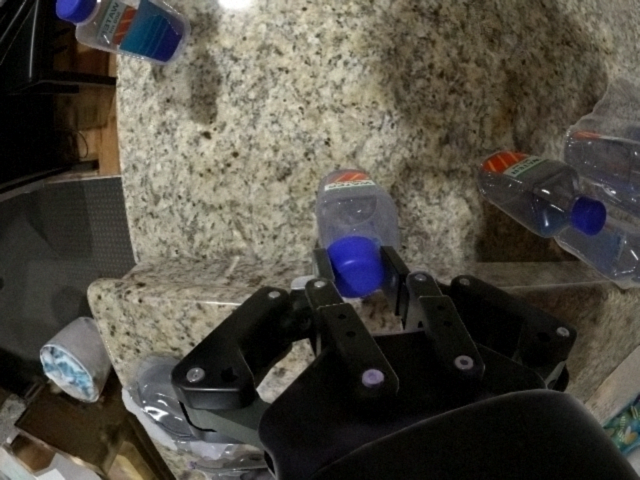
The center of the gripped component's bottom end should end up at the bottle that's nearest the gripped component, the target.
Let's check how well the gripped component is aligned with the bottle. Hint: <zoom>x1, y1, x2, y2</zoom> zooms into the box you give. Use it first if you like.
<zoom>250, 150, 420, 320</zoom>
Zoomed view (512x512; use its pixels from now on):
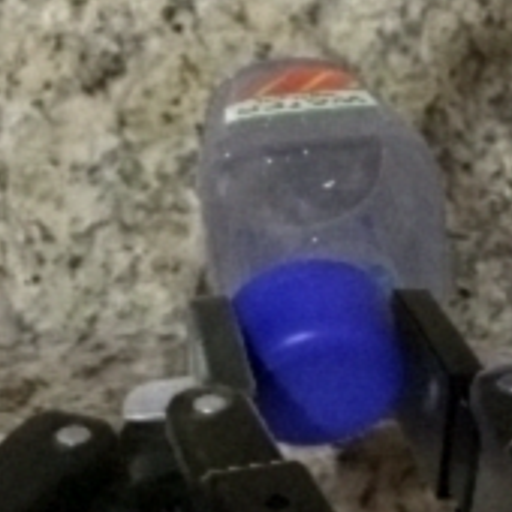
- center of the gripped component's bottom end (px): x=305, y=322
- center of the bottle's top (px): x=353, y=315
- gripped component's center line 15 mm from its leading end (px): x=318, y=384
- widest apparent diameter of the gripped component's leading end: 171 px
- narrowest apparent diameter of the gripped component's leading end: 120 px
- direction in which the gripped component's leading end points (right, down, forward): [-0.08, -0.66, 0.75]
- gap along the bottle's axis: 32.7 mm
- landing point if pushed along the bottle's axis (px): x=292, y=259
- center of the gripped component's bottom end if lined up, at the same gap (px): x=375, y=385

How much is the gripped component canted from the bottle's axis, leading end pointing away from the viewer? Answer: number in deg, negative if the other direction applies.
-21

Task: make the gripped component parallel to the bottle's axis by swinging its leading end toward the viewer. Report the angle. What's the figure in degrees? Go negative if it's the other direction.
-21

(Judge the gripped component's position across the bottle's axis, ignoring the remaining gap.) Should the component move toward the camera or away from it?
away
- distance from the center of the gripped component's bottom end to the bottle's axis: 18.8 mm
